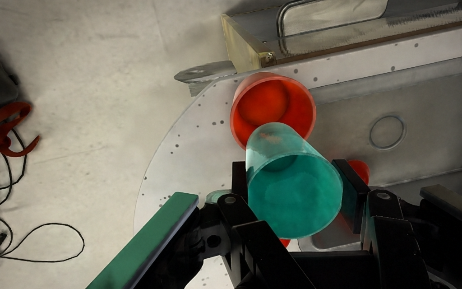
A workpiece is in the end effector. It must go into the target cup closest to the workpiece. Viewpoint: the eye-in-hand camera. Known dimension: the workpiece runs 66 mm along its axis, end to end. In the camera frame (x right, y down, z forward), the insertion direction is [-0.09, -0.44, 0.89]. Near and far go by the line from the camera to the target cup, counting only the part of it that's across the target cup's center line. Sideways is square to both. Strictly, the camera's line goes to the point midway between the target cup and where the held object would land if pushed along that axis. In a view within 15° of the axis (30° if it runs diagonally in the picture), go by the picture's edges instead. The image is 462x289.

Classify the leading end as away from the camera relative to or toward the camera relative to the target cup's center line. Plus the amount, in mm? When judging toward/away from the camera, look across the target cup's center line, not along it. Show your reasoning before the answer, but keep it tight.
Leading end at (273, 147), target cup at (273, 119)
Gap along the axis ≈ 4.4 mm
Pushed straight in, it lands at (271, 144)
Its miss has a component of 21.4 px away from the camera
Scale that way ≈ 1.31 px/mm
Offset = 21.4 / 1.31 = 16.3 mm
=> away, 16.3 mm
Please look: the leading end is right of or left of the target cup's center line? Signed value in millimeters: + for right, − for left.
-8.7
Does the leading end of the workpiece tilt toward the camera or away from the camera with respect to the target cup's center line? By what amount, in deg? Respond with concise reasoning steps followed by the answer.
Leading end at (273, 147)
50 mm back along its center line: (287, 182)
If it were straight, that would be at (292, 189)
The difference has a component of 7.6 px toward the camera
At about 1.53 px/mm, that's 7.6 / 1.53 = 5.0 mm
Its back end leans asin(5.0 / 50) = 6° that way, so its leading end points away from the camera
=> away, 6°
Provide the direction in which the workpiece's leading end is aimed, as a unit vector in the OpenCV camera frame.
[-0.03, -0.37, 0.93]
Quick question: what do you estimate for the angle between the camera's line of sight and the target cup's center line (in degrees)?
25°
